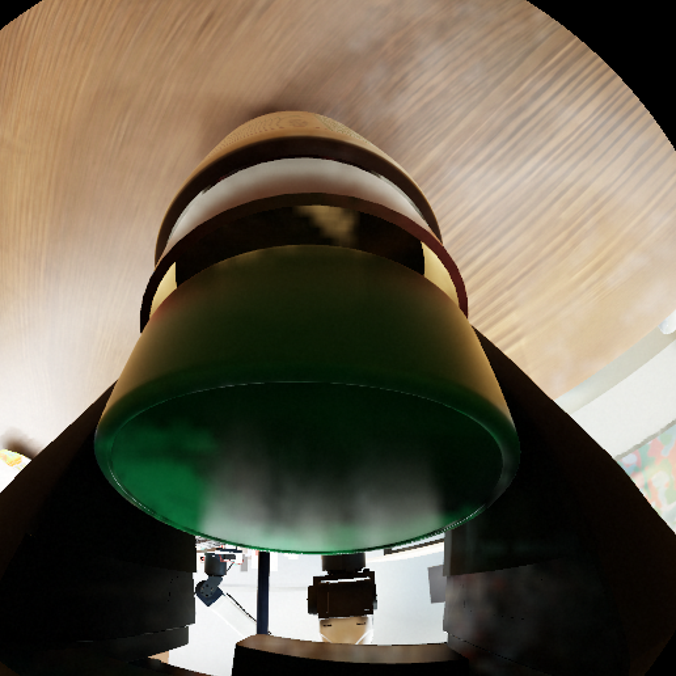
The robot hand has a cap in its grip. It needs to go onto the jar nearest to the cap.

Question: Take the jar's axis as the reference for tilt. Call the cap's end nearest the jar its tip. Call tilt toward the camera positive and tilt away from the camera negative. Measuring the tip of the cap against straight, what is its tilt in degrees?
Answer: -6.9°
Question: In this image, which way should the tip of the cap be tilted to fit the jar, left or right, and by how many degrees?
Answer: Left, 3.9 degrees
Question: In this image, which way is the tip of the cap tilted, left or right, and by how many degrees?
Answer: Right, 3.9 degrees
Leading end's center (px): (308, 412)
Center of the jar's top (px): (307, 355)
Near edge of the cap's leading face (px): (297, 244)
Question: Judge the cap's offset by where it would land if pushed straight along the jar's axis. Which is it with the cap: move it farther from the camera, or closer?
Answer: Move it closer to the camera, 10.1 mm.
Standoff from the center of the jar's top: 5.7 mm
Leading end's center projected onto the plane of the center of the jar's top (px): (306, 388)
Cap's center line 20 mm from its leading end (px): (304, 512)
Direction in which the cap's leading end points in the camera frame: [0.07, -0.75, 0.65]
